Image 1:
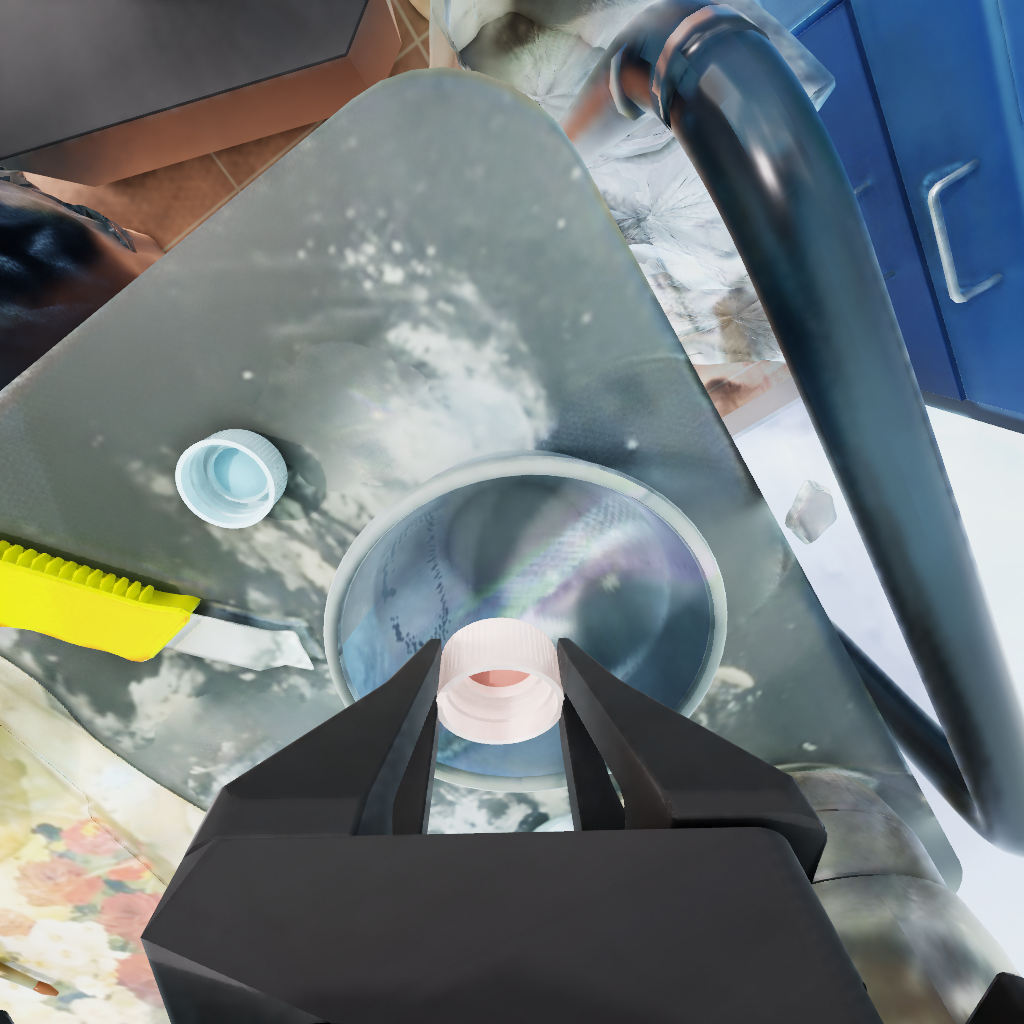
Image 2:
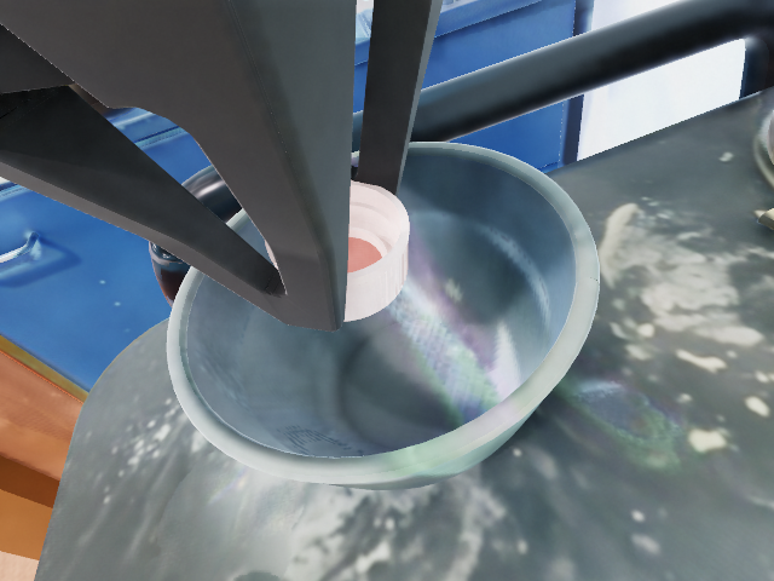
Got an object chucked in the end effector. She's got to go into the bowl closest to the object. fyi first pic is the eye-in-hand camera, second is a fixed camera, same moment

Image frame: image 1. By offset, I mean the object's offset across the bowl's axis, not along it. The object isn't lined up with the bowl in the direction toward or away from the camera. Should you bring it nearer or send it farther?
Farther
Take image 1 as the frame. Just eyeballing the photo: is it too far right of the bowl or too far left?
It's too far left.
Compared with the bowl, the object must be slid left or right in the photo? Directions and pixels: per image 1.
Right
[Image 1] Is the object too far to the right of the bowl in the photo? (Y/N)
N
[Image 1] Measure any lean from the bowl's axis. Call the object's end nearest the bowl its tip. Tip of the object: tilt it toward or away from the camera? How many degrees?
Away, 11.2°
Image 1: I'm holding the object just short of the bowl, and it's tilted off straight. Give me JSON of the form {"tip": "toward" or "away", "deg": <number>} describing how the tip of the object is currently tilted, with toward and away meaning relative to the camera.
{"tip": "toward", "deg": 11.2}
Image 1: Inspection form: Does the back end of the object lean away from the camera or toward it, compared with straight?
The back end leans 11.2° away from the camera.
